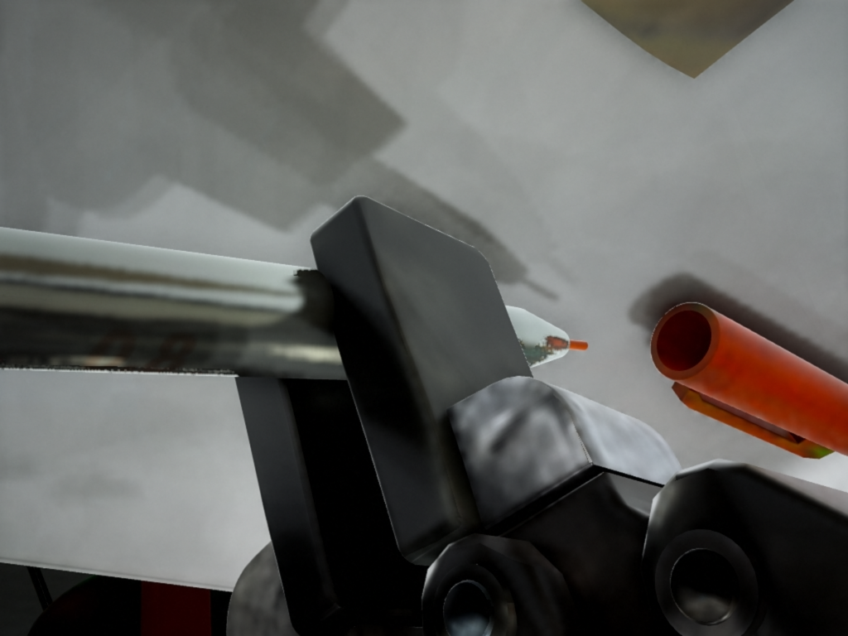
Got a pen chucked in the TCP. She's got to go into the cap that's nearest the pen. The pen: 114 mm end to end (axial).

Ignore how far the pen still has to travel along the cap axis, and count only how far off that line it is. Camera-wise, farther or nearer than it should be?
Farther

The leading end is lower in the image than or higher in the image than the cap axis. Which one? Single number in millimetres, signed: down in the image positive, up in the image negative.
7.0

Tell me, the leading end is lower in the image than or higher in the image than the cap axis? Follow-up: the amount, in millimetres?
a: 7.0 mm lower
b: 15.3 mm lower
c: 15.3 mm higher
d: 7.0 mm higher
a

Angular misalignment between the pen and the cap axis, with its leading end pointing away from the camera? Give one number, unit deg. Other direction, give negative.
16

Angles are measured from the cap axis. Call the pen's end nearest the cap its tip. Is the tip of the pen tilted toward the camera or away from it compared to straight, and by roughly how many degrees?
Away from the camera, 16°
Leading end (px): (583, 345)
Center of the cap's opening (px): (683, 340)
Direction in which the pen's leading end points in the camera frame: [0.59, 0.06, 0.80]
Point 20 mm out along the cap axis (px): (603, 300)
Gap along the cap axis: 14.9 mm
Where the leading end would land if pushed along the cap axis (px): (643, 371)
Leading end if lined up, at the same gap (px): (625, 311)
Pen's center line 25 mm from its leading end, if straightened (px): (465, 293)
